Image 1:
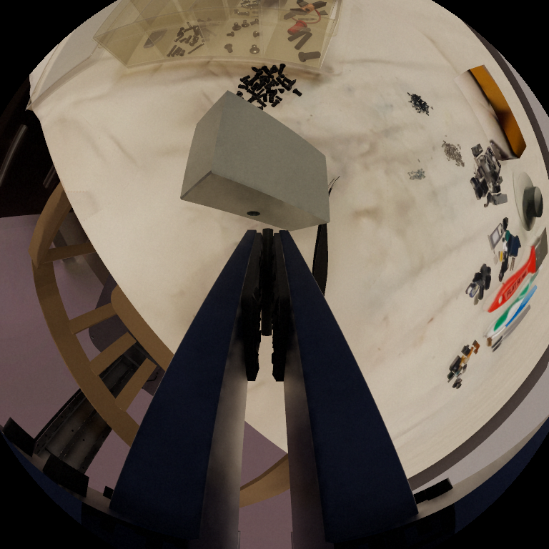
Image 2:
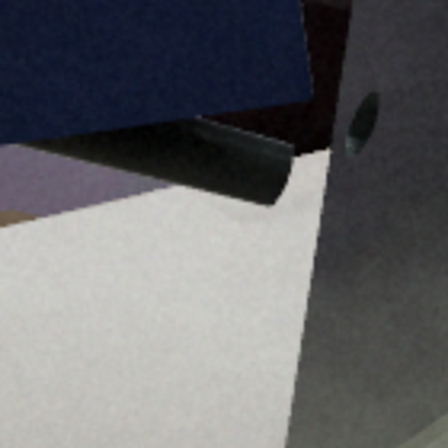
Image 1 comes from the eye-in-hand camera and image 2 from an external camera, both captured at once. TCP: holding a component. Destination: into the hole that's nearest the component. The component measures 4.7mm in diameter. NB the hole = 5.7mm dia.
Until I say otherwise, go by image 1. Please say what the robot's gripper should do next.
Shift the component 6.4 mm left and 4.1 mm closer to the camera. Then guide it straight in.
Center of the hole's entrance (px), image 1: (253, 213)
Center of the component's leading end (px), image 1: (267, 229)
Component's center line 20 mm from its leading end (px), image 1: (267, 275)
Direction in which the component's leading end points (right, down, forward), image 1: [0.01, -1.00, 0.08]
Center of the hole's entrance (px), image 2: (362, 124)
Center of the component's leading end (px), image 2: (279, 175)
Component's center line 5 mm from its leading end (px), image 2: (205, 155)
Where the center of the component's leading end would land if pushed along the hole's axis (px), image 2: (358, 197)
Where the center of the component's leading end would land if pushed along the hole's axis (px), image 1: (268, 217)
